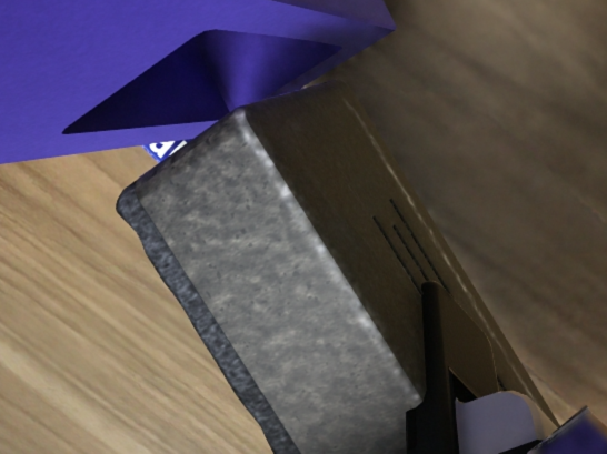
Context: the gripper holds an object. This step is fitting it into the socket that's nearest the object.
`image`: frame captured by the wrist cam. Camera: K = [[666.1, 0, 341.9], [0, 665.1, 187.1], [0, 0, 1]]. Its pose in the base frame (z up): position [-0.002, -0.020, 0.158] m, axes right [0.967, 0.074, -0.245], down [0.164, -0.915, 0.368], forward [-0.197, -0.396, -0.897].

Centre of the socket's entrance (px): (222, 84)
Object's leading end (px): (241, 127)
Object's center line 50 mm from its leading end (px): (380, 348)
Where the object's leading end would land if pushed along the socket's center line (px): (223, 91)
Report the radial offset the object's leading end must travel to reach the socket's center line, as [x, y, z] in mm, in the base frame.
[1.6, 2.5, 4.0]
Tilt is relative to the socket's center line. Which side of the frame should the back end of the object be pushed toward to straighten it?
Left
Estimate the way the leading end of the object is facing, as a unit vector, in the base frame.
[-0.64, 0.75, -0.15]
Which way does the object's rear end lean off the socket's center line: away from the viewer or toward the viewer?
Away
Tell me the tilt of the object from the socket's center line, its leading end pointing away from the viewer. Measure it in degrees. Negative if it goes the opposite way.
-4
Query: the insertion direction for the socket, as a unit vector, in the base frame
[-0.59, 0.77, -0.25]
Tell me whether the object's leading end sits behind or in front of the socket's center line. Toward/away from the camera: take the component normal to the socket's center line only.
Behind
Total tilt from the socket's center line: 7°
